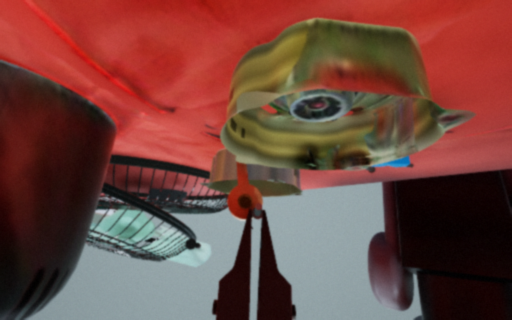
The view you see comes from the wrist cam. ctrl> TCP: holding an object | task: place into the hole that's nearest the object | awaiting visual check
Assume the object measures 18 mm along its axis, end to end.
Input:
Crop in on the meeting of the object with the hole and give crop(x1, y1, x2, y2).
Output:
crop(200, 170, 300, 270)
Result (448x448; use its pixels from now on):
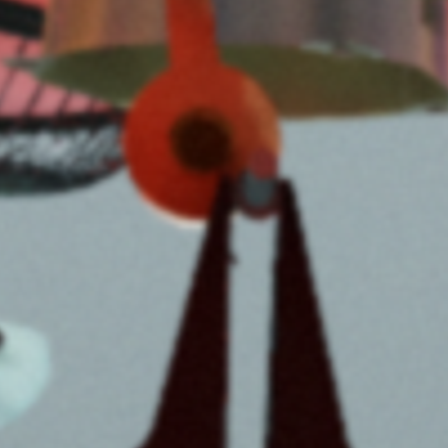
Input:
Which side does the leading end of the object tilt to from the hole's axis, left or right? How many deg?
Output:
right, 2 degrees
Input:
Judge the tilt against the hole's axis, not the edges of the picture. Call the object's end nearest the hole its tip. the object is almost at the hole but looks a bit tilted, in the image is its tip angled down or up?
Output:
its tip is angled down.
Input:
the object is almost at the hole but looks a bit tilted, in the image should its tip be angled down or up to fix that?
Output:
its tip should be angled up.
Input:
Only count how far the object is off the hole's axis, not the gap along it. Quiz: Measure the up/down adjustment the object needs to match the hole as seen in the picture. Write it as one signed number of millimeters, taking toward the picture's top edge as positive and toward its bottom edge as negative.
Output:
+7 mm
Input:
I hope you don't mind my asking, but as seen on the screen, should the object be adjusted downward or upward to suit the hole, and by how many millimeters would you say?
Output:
Upward, 7 mm
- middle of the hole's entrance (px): (202, 139)
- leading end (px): (257, 196)
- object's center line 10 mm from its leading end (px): (260, 179)
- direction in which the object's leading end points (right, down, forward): [-0.03, 0.40, 0.92]
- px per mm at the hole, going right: 8.2
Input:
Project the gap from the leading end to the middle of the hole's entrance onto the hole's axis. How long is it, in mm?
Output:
Hard to tell from nearly end-on: about 0 to 11 mm. A look from the side would help.
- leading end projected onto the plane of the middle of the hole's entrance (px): (256, 197)
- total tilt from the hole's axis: 7 degrees
